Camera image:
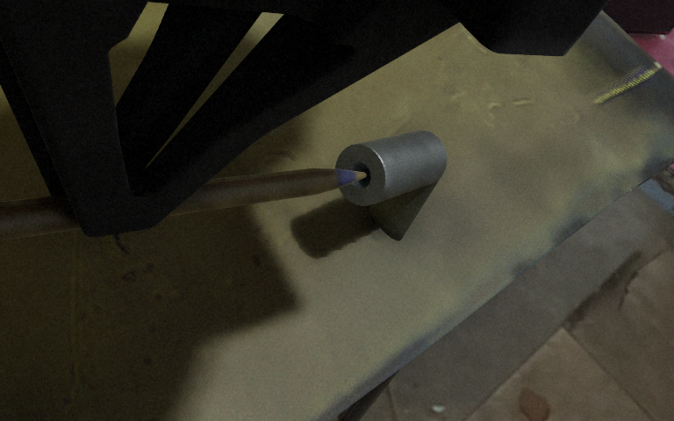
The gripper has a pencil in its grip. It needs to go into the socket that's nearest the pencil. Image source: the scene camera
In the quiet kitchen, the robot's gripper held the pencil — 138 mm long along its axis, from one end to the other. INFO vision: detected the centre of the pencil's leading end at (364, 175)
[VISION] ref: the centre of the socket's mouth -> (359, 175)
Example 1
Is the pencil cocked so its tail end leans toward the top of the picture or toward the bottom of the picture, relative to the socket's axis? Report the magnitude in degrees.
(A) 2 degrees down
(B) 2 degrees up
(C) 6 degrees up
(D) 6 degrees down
C
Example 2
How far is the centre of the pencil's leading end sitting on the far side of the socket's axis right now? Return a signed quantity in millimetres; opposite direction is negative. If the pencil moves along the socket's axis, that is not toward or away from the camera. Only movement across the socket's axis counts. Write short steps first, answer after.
Leading end at (364, 175), socket at (359, 175)
Gap along the axis ≈ 4.2 mm
Pushed straight in, it lands at (372, 172)
Its miss has a component of 13.6 px to the near side
Scale that way ≈ 2.76 px/mm
Offset = 13.6 / 2.76 = 4.9 mm
Answer: -4.9
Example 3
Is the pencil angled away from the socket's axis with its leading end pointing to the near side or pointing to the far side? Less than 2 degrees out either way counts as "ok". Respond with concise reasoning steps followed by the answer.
Leading end at (364, 175)
50 mm back along its center line: (209, 194)
If it were straight, that would be at (232, 212)
The difference has a component of 19.5 px to the far side
At about 2.87 px/mm, that's 19.5 / 2.87 = 6.8 mm
Its tail end leans asin(6.8 / 50) = 8° that way, so its leading end points to the near side
Answer: near side
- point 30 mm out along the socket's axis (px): (290, 194)
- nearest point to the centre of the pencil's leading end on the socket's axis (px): (350, 177)
